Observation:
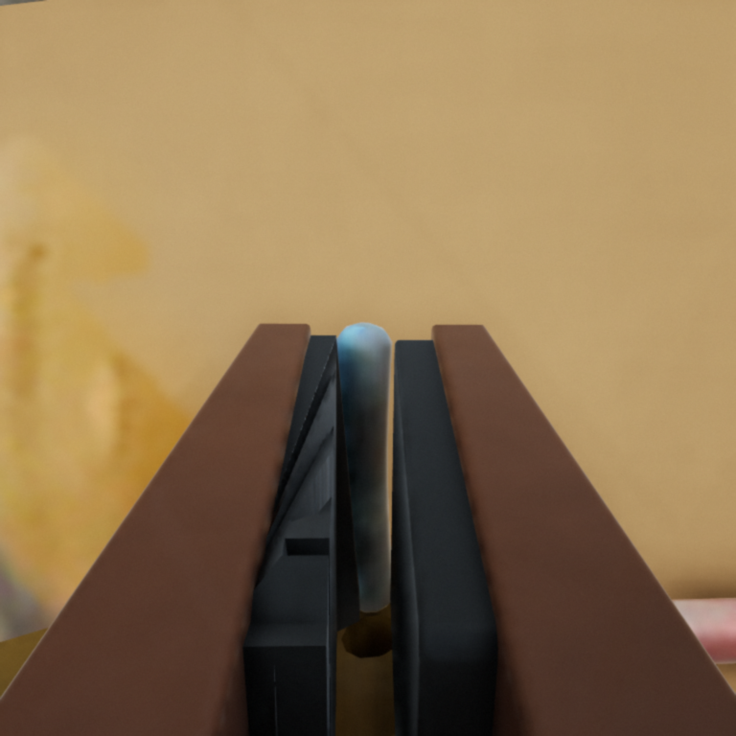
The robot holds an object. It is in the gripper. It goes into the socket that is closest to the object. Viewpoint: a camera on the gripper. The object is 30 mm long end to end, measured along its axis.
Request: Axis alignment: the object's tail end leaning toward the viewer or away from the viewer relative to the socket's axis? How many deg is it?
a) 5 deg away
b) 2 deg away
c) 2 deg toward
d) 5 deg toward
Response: c

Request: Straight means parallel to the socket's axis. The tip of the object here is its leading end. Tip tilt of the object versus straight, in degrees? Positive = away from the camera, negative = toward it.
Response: +2°

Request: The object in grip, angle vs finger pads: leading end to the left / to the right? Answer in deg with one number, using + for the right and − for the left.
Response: 1

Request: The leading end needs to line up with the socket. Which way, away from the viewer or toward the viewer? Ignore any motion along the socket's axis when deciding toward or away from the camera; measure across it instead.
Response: toward

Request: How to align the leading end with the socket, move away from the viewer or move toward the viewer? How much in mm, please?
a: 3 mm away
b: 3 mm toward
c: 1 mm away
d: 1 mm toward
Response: b

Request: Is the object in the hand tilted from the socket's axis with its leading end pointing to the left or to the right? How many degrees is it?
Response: 6 deg left

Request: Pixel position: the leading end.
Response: (370, 603)

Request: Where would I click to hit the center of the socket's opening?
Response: (372, 635)

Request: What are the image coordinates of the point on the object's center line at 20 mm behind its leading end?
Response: (366, 431)

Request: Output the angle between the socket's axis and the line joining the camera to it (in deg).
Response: 47

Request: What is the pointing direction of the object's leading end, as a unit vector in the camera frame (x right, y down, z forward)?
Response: [0.02, 0.90, 0.44]

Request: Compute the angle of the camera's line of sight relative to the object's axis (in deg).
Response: 47

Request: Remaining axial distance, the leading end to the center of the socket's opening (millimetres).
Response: 2 mm

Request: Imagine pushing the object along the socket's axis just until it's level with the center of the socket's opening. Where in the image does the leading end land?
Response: (372, 615)

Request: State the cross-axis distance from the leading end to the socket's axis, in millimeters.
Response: 3
